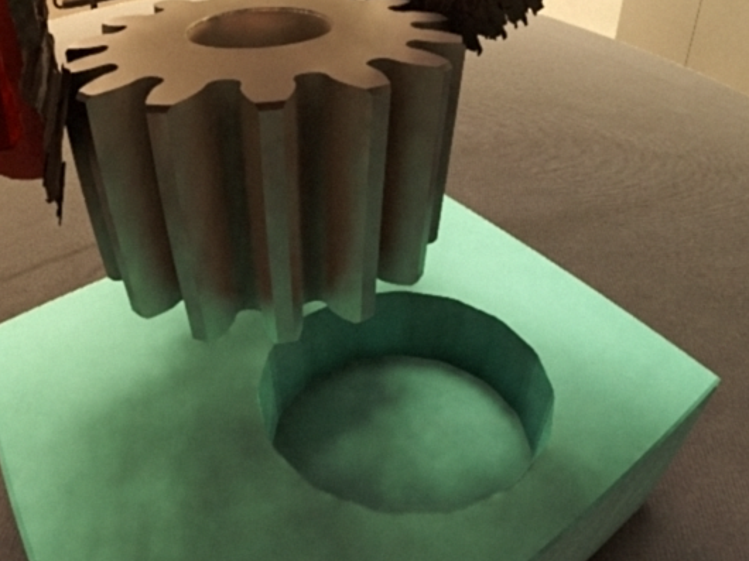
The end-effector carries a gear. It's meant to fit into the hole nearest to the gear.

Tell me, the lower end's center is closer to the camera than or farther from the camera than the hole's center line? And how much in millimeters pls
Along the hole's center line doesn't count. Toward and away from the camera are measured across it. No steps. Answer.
6.7 mm farther

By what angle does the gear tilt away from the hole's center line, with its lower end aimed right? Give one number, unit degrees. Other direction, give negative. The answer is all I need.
-1

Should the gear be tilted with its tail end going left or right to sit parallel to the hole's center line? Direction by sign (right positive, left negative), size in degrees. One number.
-1

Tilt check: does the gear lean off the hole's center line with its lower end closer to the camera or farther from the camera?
farther

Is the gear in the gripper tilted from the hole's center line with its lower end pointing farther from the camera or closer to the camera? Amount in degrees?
4° farther
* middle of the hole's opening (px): (407, 383)
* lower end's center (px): (269, 223)
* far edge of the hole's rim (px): (395, 290)
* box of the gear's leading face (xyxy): [107, 144, 436, 346]
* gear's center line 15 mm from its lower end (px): (262, 115)
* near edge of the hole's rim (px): (425, 513)
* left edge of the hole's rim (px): (257, 386)
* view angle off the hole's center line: 43°
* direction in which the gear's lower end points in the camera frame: [-0.10, 0.69, 0.72]
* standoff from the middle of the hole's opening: 22.8 mm
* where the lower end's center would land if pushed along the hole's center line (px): (282, 353)
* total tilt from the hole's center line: 4°
